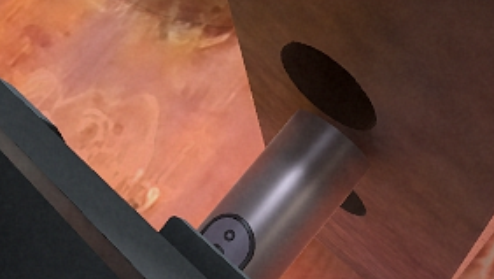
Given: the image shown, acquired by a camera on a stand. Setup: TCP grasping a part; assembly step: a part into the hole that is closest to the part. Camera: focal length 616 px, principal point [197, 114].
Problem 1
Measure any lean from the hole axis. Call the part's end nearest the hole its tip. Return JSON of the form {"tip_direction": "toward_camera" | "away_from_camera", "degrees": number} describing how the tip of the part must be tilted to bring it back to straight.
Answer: {"tip_direction": "away_from_camera", "degrees": 6}
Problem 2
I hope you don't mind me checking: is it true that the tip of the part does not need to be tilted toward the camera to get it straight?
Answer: Yes
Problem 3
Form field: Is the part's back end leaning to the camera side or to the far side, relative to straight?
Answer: The back end leans 6° to the far side.
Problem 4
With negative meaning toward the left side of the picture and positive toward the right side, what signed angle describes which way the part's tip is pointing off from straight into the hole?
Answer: -2°
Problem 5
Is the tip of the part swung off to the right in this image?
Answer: No.
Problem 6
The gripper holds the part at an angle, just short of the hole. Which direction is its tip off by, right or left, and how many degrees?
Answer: Left, 2 degrees
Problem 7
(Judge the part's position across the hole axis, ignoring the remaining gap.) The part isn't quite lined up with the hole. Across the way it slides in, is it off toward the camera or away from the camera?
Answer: away
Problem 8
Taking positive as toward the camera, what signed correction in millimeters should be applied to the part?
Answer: +13 mm
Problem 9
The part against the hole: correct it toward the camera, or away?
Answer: toward the camera
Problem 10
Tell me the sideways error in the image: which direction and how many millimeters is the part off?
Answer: Right, 9 mm
